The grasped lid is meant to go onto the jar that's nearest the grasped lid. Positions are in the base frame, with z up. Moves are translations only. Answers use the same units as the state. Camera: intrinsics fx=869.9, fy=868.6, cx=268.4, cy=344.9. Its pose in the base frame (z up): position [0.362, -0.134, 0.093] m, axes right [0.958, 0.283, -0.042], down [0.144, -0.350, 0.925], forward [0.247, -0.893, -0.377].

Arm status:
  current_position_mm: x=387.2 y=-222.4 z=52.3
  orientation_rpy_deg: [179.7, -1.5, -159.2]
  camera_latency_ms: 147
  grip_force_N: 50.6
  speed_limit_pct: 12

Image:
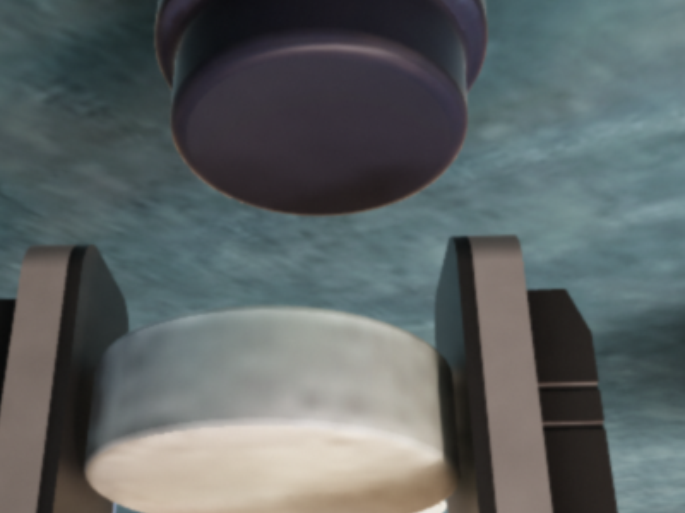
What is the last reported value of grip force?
50.6 N

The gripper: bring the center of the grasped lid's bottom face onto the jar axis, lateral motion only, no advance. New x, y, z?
x=388.6 y=-213.1 z=52.3
